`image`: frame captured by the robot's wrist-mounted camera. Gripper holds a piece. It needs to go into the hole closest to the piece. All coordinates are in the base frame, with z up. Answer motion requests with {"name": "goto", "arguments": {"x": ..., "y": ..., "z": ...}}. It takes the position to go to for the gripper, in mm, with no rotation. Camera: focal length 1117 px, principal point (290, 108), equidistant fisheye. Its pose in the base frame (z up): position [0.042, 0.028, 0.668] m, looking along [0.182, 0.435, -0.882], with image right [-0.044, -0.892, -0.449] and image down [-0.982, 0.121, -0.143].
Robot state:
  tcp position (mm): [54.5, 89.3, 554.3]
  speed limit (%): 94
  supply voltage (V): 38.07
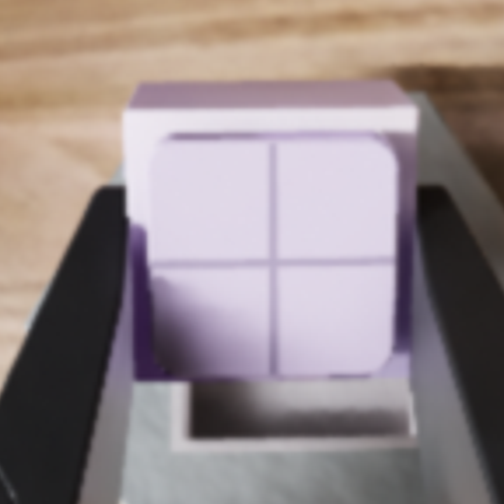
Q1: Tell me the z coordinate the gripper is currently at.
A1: 554.3
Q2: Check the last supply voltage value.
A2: 38.07 V
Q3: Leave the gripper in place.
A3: {"name": "goto", "arguments": {"x": 54.5, "y": 89.3, "z": 554.3}}
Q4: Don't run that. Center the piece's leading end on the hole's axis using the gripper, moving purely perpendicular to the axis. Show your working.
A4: Now at [54.5, 89.3, 554.3]
Move by [-11.7, -3.6, 0.0]
x: 54.5 - 11.7 = 42.8
y: 89.3 - 3.6 = 85.7
z: 554.3 + 0.0 = 554.3
=> {"name": "goto", "arguments": {"x": 42.8, "y": 85.7, "z": 554.3}}
